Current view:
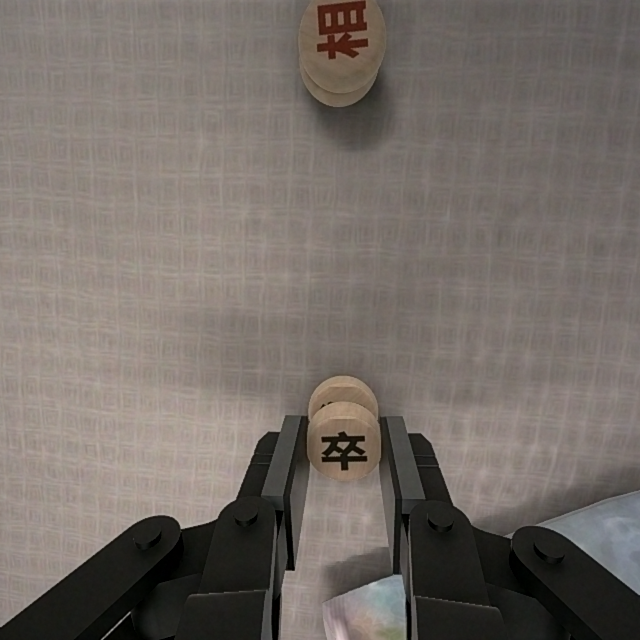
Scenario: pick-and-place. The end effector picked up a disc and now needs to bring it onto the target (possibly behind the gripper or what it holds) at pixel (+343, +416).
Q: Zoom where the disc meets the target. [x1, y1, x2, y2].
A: [280, 380, 420, 520]
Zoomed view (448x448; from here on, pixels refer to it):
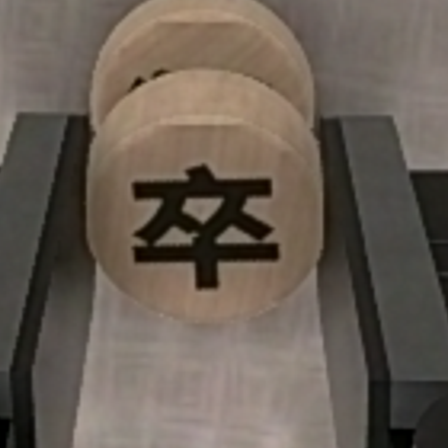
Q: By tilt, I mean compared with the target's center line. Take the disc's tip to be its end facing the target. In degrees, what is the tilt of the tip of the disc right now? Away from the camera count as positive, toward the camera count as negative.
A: -8°
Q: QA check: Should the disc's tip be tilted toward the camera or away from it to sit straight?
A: The tip should be tilted 8° away from the camera.
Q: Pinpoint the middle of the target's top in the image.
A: (201, 118)
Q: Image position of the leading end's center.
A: (205, 164)
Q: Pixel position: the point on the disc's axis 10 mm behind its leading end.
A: (204, 223)
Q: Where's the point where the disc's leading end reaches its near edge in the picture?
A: (208, 62)
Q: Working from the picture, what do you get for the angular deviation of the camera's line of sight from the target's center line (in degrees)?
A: 23°
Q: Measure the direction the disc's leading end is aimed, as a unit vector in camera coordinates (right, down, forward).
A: [0.07, -0.30, 0.95]
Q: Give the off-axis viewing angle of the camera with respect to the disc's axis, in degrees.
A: 33°
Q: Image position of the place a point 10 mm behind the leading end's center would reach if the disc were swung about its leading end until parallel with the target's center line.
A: (204, 209)
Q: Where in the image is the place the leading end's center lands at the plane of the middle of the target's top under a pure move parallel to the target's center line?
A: (205, 146)
